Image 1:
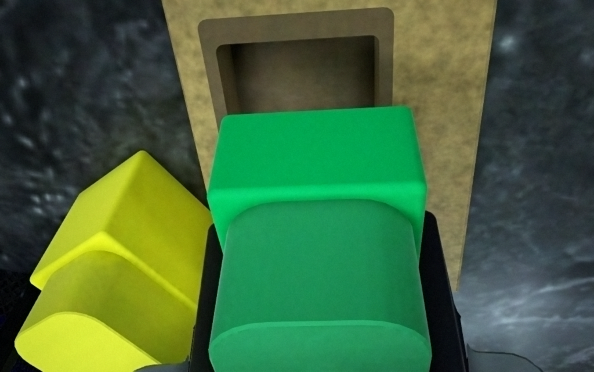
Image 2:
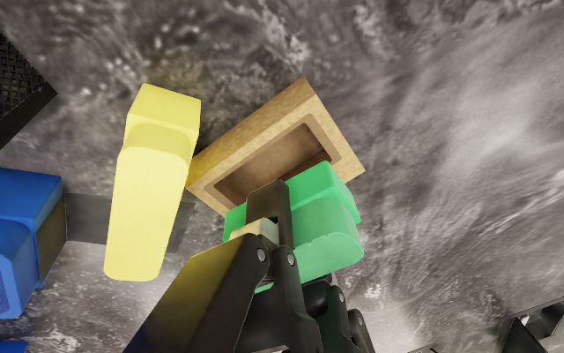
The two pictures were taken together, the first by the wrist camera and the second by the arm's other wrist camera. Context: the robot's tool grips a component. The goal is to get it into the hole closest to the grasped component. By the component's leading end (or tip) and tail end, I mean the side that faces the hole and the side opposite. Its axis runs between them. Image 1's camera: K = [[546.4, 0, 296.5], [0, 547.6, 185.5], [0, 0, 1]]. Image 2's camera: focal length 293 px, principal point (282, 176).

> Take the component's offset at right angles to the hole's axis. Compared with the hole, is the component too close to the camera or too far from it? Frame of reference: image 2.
Too far
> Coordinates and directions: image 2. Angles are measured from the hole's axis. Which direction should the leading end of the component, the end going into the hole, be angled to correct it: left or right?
left
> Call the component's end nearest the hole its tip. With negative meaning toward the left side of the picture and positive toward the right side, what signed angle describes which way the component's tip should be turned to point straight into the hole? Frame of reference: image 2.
-6.8°
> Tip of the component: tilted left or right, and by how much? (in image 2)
Right by 6.8°
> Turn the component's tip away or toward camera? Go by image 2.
away
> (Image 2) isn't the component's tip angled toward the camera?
yes
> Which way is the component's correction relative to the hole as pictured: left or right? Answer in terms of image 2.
Left
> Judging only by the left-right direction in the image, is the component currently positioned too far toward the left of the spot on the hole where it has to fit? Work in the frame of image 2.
No
